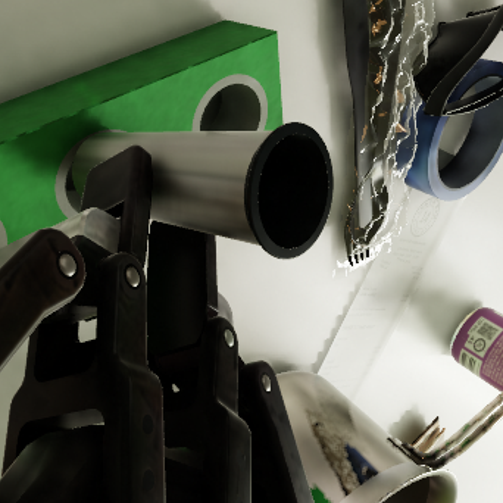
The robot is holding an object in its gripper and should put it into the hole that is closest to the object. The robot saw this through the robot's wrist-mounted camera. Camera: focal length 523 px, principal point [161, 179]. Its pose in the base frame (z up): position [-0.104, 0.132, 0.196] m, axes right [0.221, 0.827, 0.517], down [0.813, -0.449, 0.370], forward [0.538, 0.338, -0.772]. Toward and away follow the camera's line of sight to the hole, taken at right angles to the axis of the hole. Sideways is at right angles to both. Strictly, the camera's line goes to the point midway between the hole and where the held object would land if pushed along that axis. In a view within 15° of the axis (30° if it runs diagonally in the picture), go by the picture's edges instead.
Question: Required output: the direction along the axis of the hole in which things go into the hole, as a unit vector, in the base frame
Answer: [0.00, 0.00, -1.00]

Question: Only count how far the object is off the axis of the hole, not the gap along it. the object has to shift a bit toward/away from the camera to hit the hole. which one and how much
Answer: away, 6.8 mm

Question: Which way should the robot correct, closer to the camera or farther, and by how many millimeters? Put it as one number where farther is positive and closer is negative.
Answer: +6.8 mm

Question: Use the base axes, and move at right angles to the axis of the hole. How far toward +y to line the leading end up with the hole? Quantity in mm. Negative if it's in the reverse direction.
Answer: 0.9

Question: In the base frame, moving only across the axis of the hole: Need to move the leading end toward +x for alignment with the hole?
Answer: Yes

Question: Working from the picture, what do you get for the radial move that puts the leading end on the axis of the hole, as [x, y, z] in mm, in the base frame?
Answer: [7.2, 0.9, 0.0]

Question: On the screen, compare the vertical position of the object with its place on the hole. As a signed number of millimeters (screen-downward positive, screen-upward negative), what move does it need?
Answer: +2.4 mm

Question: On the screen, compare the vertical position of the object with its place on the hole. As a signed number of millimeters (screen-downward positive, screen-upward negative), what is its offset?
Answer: -2.4 mm

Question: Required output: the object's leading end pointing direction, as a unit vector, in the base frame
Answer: [0.21, -0.24, -0.95]

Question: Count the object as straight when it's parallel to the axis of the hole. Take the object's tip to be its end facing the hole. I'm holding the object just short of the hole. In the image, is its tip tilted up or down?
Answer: Down

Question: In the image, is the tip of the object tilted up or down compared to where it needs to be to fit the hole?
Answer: down
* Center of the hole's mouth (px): [105, 180]
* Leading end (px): [103, 169]
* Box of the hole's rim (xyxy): [65, 139, 142, 218]
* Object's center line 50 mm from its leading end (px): [201, 181]
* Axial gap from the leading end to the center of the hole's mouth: 5.0 mm
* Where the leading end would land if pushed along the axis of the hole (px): [97, 165]
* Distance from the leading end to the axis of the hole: 7.3 mm
